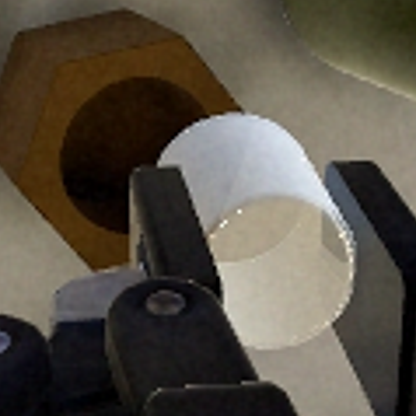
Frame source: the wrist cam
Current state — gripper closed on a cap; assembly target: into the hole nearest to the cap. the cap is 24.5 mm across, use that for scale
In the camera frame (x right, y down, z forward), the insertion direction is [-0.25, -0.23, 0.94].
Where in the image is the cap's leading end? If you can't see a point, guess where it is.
(231, 191)
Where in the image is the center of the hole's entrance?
(138, 156)
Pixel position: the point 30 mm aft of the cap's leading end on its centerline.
(272, 269)
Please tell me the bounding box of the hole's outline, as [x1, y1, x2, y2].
[60, 76, 214, 234]
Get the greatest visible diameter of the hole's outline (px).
163 px
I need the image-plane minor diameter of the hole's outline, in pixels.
148 px
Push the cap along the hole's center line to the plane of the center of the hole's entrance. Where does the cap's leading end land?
(173, 148)
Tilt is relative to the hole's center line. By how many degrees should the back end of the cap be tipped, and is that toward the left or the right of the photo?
13°, toward the right.
